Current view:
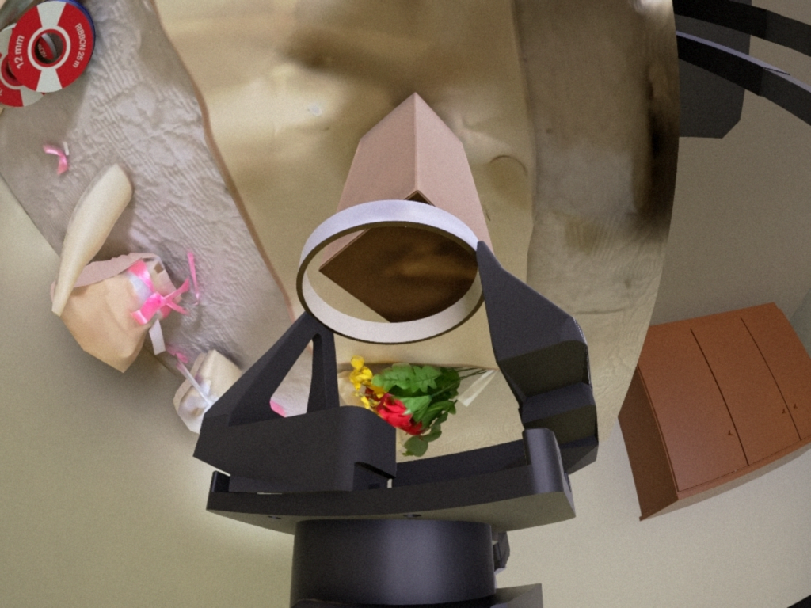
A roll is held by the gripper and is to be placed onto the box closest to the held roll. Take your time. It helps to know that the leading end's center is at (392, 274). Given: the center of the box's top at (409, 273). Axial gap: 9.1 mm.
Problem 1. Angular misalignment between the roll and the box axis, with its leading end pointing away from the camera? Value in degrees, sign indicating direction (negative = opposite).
-6.4

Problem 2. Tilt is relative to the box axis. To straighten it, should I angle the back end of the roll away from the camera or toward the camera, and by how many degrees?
Toward the camera, 6.4 degrees

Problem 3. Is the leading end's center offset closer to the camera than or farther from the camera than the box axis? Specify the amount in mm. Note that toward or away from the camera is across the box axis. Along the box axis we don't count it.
closer, 7.4 mm

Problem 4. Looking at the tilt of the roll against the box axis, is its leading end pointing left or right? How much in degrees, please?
left, 3.5°

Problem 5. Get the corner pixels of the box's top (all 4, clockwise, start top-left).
(317, 270), (417, 191), (501, 278), (404, 333)

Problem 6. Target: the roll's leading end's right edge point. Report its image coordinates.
(482, 274)

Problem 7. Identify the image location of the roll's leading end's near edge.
(393, 200)

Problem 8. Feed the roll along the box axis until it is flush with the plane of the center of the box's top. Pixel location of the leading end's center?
(393, 261)
